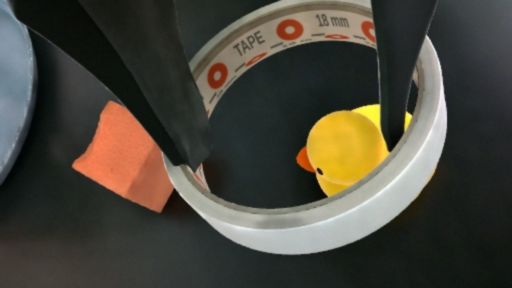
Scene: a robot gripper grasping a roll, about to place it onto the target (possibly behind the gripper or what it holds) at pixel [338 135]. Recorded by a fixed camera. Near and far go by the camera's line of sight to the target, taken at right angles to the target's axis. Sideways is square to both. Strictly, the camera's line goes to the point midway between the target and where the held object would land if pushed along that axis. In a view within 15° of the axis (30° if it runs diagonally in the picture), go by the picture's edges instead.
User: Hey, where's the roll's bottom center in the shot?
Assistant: [304, 127]

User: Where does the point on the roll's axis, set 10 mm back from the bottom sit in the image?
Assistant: [295, 110]

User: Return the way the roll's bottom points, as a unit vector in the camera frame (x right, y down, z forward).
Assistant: [0.36, 0.53, 0.77]

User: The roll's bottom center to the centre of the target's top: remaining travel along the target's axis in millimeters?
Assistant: 15 mm

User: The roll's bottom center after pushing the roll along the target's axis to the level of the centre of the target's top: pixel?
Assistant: [313, 142]

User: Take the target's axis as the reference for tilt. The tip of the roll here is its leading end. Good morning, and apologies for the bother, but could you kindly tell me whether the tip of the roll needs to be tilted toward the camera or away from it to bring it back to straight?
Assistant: Away

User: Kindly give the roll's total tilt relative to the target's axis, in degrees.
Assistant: 13°
